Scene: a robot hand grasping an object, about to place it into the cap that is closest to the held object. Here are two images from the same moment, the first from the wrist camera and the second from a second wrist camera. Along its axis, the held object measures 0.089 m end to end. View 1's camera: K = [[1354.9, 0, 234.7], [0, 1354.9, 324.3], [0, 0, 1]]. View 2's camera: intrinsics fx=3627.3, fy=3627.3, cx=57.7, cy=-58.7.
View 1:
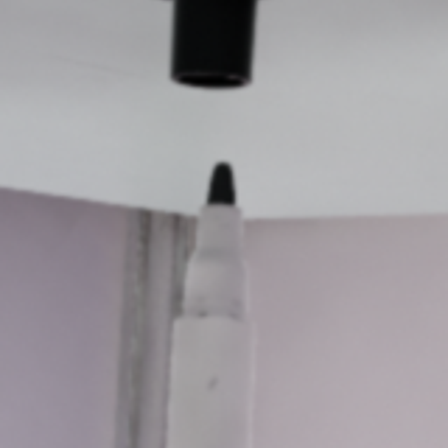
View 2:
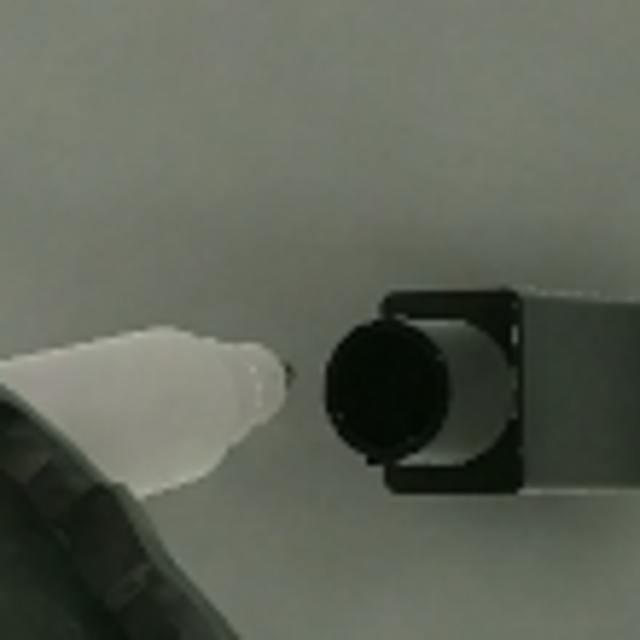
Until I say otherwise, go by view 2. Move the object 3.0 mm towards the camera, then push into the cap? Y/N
No. Swing the object's rear end 6 degrees up in the image and 5 degrees away from the camera, pivoting on its leading end. Then make that move, and guide it straight in.
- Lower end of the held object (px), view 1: (223, 163)
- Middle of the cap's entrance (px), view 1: (210, 81)
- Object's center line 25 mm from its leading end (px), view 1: (211, 383)
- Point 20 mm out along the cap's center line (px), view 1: (201, 260)
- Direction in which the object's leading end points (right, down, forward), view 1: [0.05, -0.99, 0.16]
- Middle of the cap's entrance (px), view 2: (385, 389)
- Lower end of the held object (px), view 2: (282, 374)
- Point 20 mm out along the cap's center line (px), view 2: (241, 385)
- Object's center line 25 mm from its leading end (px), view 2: (119, 418)
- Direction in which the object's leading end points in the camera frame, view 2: [0.43, 0.01, 0.90]
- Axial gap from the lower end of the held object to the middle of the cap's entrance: 8.8 mm
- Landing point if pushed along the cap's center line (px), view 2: (343, 376)
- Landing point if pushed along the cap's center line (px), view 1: (227, 86)
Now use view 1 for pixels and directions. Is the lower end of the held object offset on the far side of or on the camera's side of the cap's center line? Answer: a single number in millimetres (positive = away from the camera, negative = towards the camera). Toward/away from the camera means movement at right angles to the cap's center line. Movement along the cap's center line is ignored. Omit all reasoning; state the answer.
2.5
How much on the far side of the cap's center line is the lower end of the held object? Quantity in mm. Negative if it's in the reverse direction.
2.5
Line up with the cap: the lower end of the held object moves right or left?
Left
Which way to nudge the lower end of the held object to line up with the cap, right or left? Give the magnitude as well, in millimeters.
Left, 1.8 mm
